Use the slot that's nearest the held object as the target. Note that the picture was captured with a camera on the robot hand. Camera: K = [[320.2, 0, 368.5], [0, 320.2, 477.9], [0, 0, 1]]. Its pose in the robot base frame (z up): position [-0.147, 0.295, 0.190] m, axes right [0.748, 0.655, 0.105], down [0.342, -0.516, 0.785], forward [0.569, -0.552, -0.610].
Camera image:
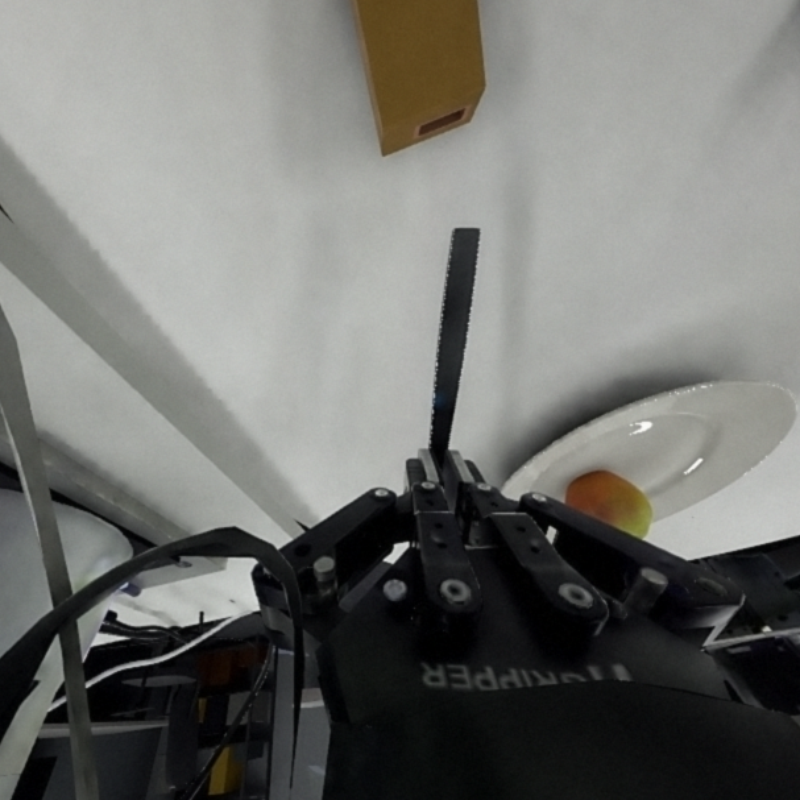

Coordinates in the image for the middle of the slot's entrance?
[441, 122]
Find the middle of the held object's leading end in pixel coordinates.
[466, 228]
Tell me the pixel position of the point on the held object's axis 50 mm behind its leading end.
[448, 369]
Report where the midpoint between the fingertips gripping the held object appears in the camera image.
[435, 466]
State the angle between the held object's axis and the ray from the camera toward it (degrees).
80.8 deg
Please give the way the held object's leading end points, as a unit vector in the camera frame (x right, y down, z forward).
[0.01, -0.88, -0.48]
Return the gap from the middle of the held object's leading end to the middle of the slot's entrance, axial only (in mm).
31.2 mm
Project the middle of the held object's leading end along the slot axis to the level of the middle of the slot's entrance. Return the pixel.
[451, 116]
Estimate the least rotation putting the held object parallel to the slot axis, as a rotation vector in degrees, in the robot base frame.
[-9, 1, 15]
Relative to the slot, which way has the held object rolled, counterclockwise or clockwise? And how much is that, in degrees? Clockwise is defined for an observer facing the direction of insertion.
Counterclockwise, 0.3 deg
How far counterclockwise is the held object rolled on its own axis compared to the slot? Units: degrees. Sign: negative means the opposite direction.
0.3
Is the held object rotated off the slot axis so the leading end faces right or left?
Right
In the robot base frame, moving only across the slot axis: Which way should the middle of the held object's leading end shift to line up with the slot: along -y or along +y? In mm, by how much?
-y, 3.0 mm
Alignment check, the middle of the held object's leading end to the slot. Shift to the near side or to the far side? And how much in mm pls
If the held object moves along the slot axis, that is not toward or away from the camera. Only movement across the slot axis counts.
Far side, 0.1 mm
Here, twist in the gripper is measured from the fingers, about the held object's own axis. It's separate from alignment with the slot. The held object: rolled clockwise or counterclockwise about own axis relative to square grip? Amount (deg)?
Clockwise, 0.7 deg
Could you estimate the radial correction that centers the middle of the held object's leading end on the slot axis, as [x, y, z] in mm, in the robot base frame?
[-1.4, -3.0, -0.9]
